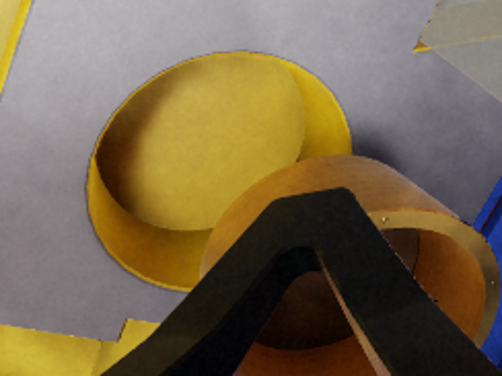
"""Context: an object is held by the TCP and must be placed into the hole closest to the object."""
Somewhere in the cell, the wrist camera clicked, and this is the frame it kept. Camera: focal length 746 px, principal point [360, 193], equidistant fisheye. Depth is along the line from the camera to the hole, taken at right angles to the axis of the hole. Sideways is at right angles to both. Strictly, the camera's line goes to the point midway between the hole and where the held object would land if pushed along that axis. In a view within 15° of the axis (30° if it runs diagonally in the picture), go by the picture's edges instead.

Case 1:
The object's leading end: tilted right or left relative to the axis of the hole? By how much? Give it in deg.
Right, 1°

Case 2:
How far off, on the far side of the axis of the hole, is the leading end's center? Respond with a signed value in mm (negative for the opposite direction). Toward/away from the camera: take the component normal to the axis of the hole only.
16

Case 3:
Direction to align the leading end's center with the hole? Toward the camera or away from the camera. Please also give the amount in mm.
Toward, 16 mm
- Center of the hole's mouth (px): [225, 182]
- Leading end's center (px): [316, 259]
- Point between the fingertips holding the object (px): [349, 315]
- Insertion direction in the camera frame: [-0.40, -0.51, 0.76]
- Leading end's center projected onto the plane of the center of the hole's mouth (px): [288, 214]
